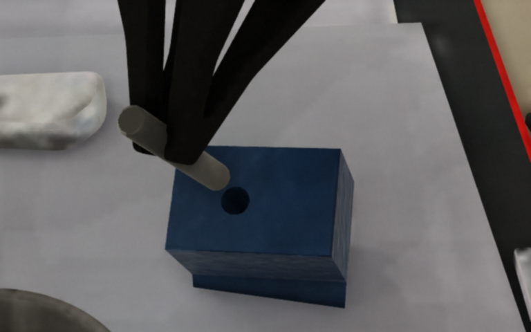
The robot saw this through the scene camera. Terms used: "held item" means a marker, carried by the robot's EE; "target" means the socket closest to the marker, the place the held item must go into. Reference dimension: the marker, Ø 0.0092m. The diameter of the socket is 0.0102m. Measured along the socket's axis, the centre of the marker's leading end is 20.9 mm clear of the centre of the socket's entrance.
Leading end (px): (218, 177)
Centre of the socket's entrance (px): (235, 200)
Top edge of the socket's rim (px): (235, 186)
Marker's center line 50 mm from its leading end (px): (153, 135)
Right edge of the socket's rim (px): (249, 199)
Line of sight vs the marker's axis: 26 degrees
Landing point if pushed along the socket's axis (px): (232, 197)

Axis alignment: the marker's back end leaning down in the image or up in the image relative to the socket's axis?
Down

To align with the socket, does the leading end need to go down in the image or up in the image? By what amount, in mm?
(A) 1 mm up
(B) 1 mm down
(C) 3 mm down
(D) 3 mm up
B

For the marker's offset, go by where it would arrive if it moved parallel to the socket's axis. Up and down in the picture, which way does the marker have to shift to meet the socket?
Down
